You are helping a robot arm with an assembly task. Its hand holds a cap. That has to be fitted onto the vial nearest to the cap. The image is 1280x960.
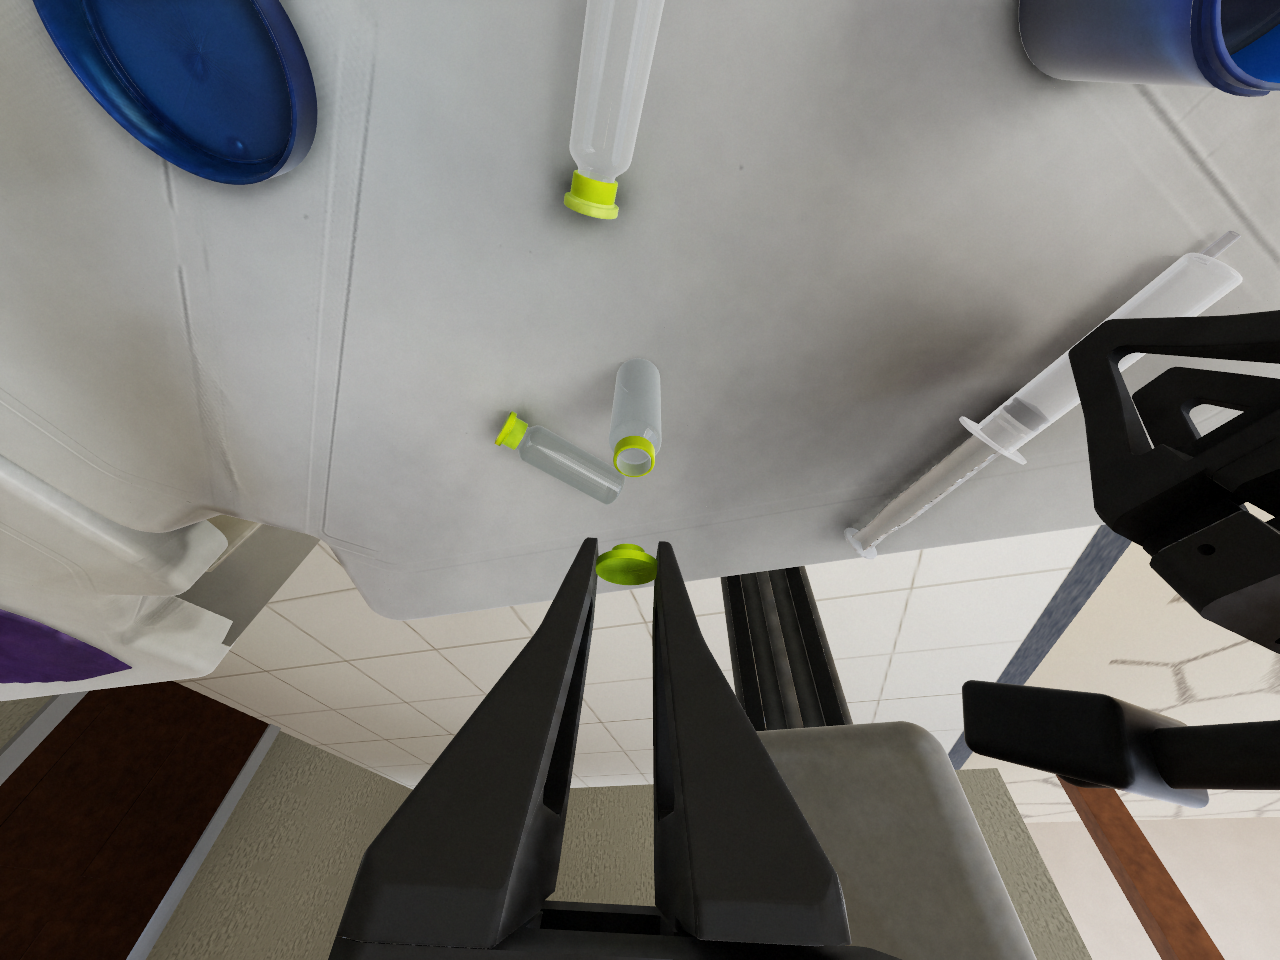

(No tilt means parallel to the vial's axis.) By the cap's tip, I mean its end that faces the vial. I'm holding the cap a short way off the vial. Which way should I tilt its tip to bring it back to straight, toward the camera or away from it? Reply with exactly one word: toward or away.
away

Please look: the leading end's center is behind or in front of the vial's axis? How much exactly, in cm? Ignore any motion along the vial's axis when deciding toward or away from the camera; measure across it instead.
behind, 0.28 cm

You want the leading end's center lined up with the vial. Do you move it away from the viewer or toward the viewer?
toward

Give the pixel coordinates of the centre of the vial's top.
(633, 462)

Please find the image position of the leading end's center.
(628, 551)

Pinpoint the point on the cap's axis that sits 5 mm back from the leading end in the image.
(627, 567)

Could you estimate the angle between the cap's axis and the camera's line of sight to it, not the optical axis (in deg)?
62.4 deg

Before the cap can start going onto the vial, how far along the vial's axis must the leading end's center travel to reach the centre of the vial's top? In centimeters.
3.59 cm

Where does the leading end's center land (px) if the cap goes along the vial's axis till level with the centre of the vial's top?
(633, 468)

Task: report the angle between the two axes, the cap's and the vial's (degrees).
11.1 deg
